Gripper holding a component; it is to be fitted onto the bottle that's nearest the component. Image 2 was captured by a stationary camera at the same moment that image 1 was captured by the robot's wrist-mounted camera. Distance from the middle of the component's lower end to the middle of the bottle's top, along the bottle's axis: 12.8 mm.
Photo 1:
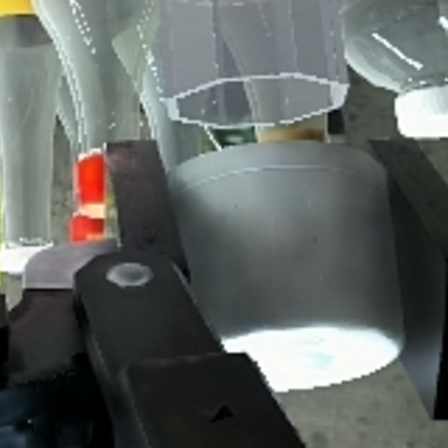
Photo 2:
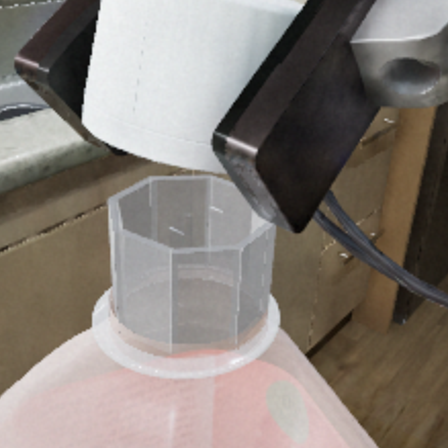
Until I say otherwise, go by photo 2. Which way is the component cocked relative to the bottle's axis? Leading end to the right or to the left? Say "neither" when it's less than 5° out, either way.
left
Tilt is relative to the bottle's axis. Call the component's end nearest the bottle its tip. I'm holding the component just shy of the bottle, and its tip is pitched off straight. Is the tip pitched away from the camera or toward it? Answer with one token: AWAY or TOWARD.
TOWARD
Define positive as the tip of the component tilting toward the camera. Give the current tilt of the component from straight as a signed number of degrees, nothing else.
9
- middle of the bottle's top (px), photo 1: [255, 103]
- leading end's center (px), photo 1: [266, 191]
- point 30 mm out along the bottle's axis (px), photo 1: [278, 318]
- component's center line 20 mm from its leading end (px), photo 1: [285, 334]
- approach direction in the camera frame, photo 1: [-0.05, -0.93, 0.37]
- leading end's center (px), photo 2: [196, 139]
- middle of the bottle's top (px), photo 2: [193, 210]
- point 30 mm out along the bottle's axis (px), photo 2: [197, 29]
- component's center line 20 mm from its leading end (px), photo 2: [217, 9]
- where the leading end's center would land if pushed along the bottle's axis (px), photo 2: [194, 210]
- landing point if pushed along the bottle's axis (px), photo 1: [257, 102]
